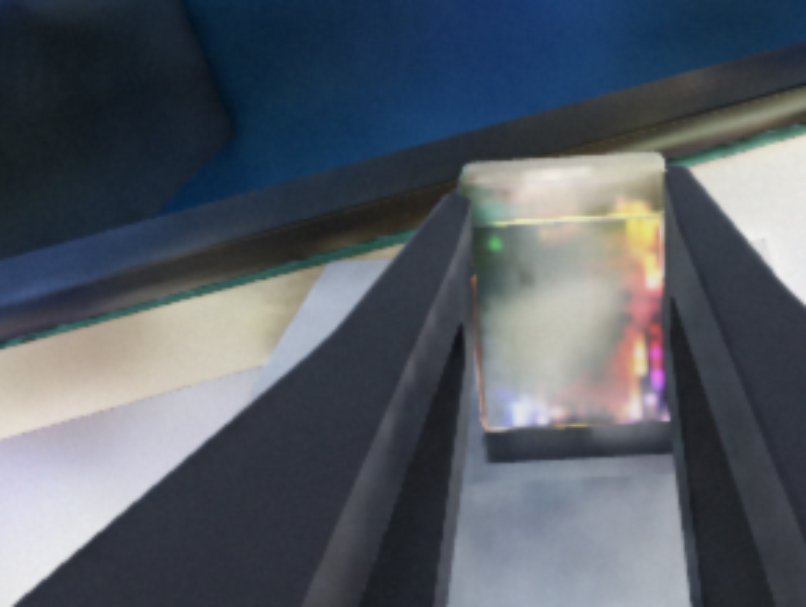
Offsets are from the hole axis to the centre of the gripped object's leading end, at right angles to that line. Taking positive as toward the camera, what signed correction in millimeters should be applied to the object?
+1.8 mm
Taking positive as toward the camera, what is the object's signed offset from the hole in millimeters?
-1.8 mm
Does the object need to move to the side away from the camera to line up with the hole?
No
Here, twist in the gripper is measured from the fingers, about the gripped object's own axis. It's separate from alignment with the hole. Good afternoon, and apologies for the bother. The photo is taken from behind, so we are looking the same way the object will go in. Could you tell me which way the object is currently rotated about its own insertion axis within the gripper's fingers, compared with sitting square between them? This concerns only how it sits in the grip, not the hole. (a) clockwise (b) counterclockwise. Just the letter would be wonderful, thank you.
a
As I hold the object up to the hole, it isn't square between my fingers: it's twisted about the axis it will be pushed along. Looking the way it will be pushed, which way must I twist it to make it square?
Counterclockwise
